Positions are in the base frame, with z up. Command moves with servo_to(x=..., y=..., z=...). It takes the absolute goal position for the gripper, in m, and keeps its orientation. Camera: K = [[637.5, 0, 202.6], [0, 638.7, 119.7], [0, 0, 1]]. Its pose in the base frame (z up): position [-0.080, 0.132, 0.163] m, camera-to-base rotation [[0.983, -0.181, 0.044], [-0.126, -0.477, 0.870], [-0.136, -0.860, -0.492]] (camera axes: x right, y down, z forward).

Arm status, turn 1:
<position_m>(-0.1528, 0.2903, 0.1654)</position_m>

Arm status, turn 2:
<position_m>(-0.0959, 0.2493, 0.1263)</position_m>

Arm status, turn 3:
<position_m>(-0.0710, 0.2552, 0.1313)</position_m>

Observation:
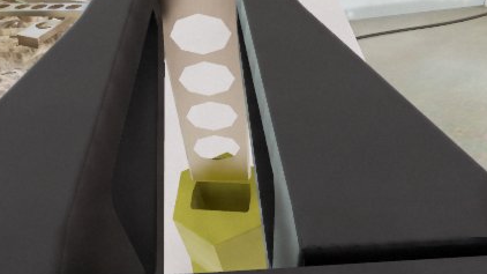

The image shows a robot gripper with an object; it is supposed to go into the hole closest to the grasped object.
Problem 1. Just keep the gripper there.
servo_to(x=-0.0710, y=0.2552, z=0.1313)
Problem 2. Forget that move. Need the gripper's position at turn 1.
(-0.1528, 0.2903, 0.1654)
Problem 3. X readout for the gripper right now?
-0.0710
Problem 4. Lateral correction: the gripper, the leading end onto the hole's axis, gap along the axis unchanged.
servo_to(x=-0.0730, y=0.2524, z=0.1298)
